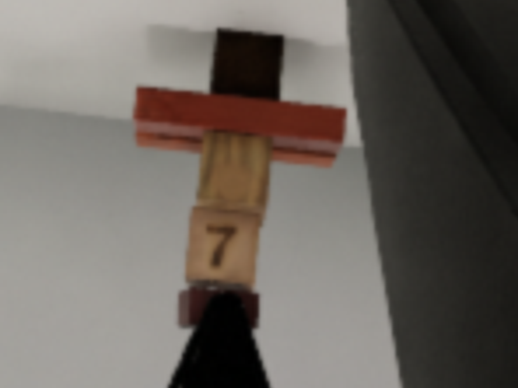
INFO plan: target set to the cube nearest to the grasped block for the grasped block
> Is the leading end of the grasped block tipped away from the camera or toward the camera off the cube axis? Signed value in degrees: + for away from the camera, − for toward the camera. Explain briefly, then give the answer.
If it were straight, the grasped block would be seen about 85° from end-on
It's seen about 86° from end-on
Its back end leans 86 - 85 = 1° away from the camera, so its leading end points toward the camera
Answer: -1

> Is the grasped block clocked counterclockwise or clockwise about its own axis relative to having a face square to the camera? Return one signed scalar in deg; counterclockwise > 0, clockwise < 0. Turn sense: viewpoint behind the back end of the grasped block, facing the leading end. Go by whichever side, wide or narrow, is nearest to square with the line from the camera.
-11

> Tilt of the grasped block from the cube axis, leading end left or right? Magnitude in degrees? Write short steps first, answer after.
Leading end at [218, 291]
10 mm back along its center line: [217, 316]
If it were straight, that would be at [216, 316]
The difference has a component of 1.2 px right
At about 2.4 px/mm, that's 1.2 / 2.4 = 0.5 mm
Its back end leans asin(0.5 / 10) = 3° that way, so its leading end points left
Answer: Left, 3°

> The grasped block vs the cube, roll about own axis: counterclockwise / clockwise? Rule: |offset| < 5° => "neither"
Clockwise
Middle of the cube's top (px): [219, 285]
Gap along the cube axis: 2.4 mm
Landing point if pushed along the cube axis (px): [219, 285]
